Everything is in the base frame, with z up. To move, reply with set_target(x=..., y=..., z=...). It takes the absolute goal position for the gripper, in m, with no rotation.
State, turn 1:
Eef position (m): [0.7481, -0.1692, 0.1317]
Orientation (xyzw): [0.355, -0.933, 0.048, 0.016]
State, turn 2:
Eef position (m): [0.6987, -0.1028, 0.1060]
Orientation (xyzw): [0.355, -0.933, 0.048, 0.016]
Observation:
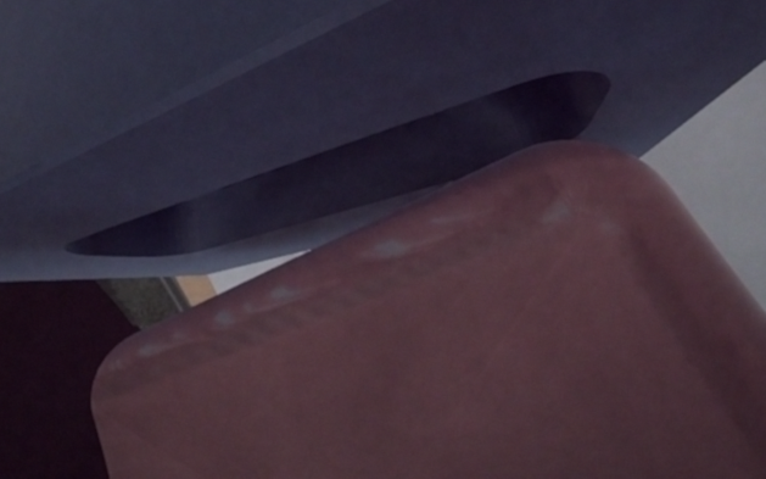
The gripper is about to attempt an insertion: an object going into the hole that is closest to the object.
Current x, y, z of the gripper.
[0.6987, -0.1028, 0.1060]

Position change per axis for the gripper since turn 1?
[-0.0494, 0.0664, -0.0257]
